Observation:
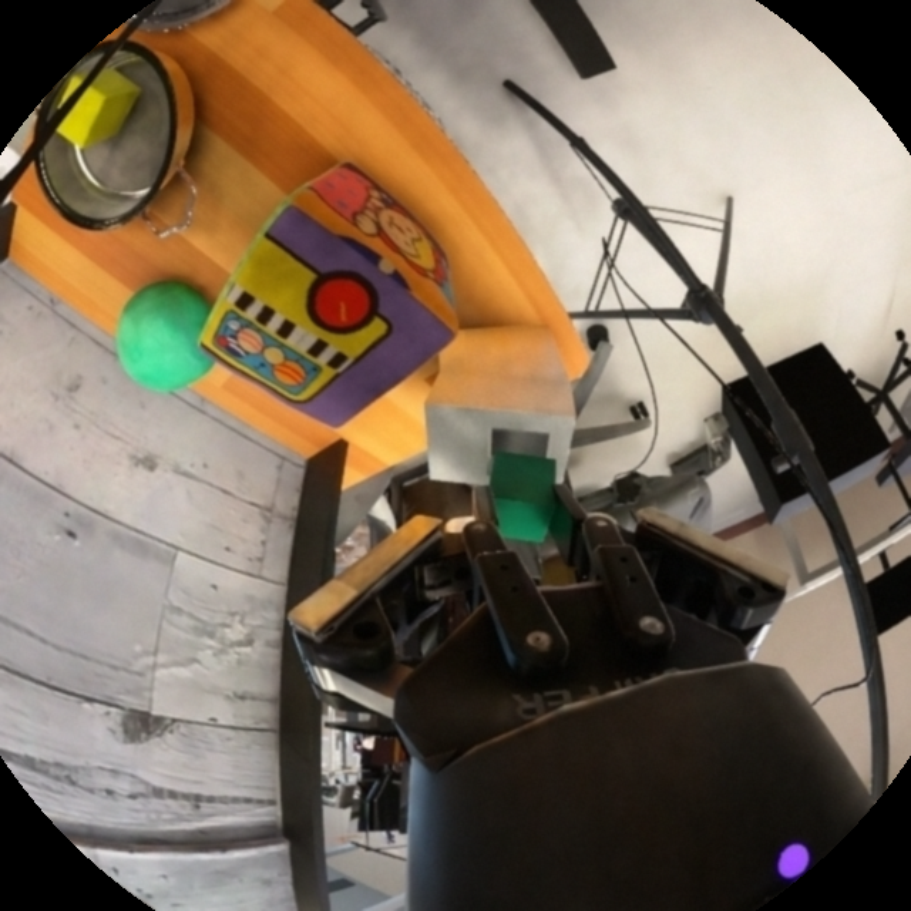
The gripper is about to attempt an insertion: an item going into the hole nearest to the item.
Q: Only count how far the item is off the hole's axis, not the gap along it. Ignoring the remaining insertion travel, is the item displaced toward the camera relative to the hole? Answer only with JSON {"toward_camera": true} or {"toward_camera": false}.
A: {"toward_camera": false}
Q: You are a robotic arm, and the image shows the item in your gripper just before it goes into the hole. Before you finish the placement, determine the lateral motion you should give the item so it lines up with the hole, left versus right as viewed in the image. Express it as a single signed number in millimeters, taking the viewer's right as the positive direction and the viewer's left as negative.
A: -2 mm
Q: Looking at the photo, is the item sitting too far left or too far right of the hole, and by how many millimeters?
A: Too far right, 2 mm
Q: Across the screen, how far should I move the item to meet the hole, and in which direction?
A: 2 mm to the left
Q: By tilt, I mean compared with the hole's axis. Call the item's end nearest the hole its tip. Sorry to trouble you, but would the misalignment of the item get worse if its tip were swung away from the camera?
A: No
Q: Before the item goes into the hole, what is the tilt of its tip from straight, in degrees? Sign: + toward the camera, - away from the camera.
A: +6.5°
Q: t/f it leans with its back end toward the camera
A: false
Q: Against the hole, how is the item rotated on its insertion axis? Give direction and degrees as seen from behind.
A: Clockwise 3.0°
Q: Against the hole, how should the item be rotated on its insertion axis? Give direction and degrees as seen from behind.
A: Anticlockwise 3.0°
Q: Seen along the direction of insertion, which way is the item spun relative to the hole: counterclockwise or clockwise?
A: It's spun clockwise.
